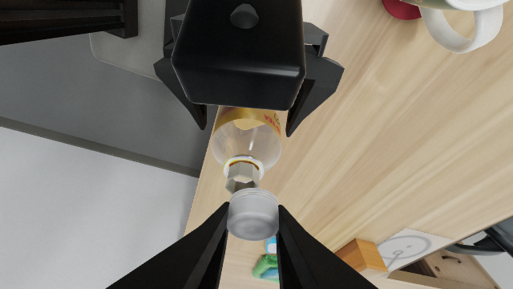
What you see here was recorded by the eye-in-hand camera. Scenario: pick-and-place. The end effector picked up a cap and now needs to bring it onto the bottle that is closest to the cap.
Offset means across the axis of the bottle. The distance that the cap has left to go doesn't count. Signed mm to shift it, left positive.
8 mm
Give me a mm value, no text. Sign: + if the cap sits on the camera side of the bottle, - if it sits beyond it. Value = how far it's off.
5
